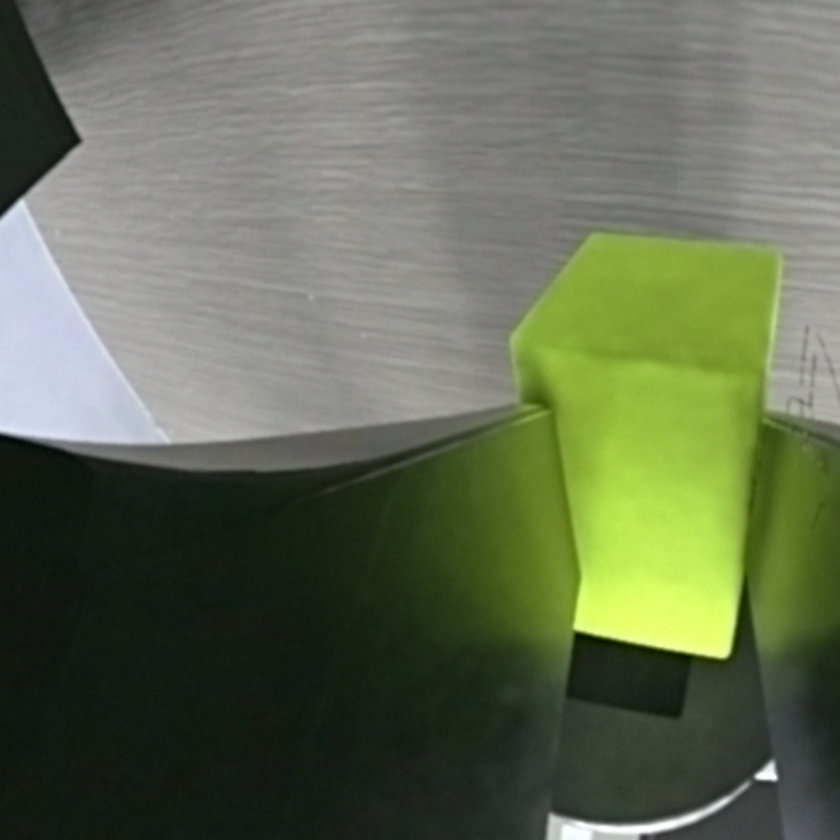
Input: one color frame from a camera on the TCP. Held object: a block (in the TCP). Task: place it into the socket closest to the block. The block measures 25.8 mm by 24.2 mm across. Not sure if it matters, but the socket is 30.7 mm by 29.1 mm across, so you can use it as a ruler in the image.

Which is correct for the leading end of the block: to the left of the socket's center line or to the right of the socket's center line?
right
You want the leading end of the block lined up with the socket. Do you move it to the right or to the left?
left
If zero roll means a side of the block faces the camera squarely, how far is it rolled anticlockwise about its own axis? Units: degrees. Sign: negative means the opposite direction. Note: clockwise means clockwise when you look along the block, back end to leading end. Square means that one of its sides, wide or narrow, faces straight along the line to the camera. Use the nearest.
-12.8
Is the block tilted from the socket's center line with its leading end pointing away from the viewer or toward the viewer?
toward
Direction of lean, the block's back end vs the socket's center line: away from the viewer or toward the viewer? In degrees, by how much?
11.0° away
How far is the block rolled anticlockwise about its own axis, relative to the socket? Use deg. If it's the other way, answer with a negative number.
-2.2
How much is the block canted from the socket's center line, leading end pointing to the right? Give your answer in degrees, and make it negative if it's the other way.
-1.0
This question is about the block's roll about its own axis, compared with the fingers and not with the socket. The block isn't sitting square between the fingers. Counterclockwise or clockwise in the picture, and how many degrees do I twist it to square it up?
Counterclockwise, 12.3°
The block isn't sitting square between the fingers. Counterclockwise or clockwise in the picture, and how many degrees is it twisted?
Clockwise, 12.3°
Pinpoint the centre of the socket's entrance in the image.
[617, 629]
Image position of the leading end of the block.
[663, 577]
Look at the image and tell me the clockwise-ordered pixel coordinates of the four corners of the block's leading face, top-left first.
[610, 505], [750, 527], [728, 660], [563, 629]
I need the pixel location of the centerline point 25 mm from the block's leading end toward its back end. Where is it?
[662, 463]
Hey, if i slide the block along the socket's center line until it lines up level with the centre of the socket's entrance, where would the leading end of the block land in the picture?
[663, 630]
